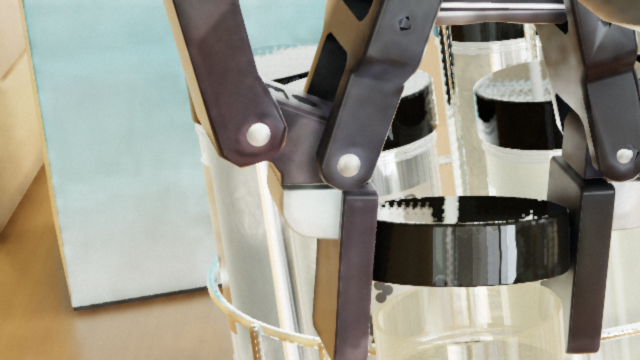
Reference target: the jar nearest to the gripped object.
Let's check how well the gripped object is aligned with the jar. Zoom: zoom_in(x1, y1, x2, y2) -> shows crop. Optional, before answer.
zoom_in(280, 0, 640, 360)
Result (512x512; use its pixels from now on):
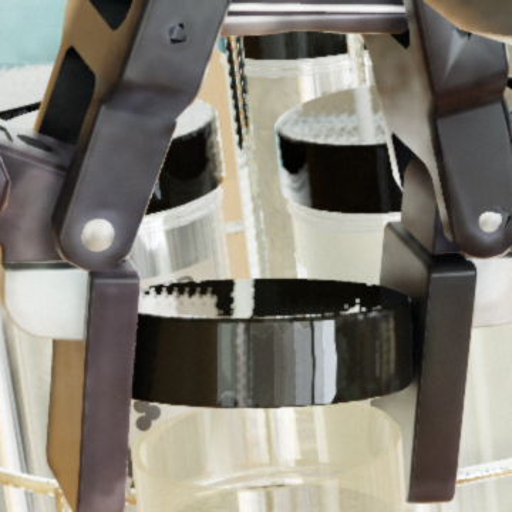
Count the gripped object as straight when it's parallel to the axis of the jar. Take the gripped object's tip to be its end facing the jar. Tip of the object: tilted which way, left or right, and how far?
4.4° to the left
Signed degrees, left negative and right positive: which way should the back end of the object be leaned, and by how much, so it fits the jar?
-4.4°
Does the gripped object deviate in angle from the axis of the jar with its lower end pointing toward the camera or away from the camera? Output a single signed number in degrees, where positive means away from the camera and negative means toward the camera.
-9.9
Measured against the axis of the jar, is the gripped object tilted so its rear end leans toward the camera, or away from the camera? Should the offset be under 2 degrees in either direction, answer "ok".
away
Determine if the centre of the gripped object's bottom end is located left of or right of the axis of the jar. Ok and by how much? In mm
0 mm
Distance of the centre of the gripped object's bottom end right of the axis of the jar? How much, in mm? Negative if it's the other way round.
0
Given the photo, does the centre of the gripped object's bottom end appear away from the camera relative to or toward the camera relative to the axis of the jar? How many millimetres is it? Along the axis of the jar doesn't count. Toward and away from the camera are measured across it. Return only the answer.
0 mm
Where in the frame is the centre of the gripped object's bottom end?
[257, 382]
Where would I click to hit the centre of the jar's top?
[265, 441]
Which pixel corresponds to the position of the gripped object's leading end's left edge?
[103, 385]
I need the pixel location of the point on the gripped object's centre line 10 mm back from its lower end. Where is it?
[256, 314]
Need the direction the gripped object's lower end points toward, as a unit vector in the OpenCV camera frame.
[0.02, 0.99, 0.12]
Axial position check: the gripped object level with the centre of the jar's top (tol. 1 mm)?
no
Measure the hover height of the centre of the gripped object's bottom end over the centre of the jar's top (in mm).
9 mm
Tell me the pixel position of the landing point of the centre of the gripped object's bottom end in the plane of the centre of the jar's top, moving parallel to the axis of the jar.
[263, 441]
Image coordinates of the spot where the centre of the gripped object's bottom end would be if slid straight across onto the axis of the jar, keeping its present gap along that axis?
[260, 382]
